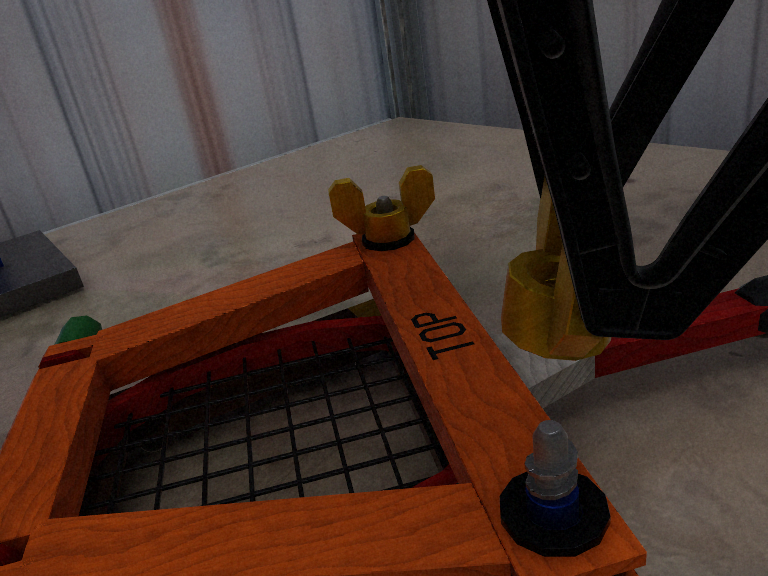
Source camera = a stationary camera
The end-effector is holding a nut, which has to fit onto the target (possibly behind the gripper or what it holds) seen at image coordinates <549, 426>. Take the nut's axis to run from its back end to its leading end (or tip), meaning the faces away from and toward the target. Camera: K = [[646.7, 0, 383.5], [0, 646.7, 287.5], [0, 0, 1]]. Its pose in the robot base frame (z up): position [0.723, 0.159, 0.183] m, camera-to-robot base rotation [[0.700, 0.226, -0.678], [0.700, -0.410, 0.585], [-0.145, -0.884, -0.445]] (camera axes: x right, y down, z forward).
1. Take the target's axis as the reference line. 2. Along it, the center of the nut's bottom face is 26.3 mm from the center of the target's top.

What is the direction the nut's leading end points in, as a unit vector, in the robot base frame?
[-0.15, -0.09, -0.98]
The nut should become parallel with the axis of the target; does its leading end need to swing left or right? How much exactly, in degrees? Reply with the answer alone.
10° right
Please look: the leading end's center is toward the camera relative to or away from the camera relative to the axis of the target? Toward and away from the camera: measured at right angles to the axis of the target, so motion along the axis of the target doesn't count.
toward
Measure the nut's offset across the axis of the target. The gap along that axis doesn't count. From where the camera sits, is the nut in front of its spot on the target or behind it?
in front
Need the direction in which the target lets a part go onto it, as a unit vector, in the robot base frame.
[0.00, 0.00, -1.00]
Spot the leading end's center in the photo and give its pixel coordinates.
(553, 331)
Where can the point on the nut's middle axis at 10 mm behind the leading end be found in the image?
(561, 289)
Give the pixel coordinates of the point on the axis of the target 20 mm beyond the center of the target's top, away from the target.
(546, 353)
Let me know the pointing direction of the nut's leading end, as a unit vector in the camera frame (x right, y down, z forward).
[-0.03, 0.87, 0.48]
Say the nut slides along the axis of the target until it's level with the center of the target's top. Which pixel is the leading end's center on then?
(557, 429)
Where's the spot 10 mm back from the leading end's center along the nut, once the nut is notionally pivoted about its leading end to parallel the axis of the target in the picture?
(552, 289)
